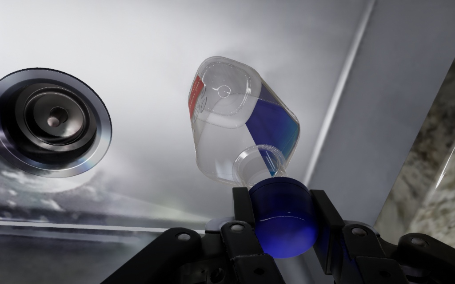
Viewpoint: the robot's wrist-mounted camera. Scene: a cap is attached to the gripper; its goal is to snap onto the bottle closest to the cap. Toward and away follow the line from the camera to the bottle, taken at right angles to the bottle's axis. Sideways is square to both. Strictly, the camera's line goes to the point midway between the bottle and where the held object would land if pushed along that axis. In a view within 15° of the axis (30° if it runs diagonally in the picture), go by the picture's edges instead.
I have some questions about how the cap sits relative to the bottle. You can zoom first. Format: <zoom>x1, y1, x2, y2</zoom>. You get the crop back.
<zoom>210, 130, 360, 280</zoom>
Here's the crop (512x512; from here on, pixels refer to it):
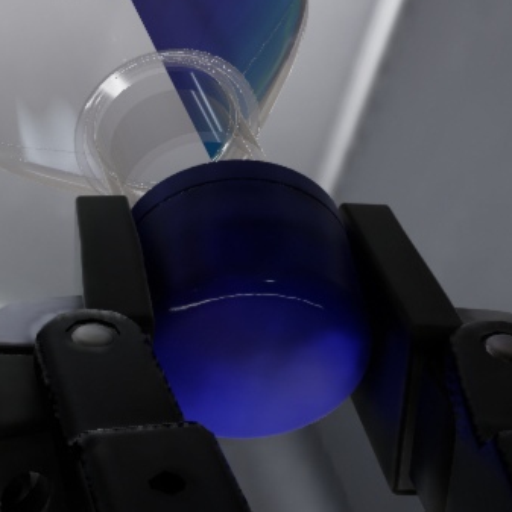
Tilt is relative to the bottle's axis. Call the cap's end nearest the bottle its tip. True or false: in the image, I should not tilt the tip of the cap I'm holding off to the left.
False
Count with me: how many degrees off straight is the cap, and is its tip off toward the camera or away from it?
4 degrees, toward the camera.
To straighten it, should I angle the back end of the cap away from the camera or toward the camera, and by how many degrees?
Toward the camera, 4 degrees
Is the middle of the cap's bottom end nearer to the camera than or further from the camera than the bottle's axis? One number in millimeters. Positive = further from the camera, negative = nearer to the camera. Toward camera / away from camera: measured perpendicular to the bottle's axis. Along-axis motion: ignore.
-6.2
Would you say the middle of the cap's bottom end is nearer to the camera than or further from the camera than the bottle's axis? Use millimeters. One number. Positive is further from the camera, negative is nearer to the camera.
-6.2
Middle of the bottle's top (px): (198, 201)
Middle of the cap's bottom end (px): (230, 245)
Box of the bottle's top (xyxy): [118, 131, 276, 267]
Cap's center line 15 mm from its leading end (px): (243, 326)
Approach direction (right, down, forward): [-0.15, -0.43, 0.89]
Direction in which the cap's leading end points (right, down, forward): [0.00, -0.55, 0.83]
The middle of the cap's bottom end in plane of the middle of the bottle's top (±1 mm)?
No
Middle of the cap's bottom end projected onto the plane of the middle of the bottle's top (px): (193, 167)
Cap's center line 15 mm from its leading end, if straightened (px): (262, 314)
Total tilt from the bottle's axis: 12°
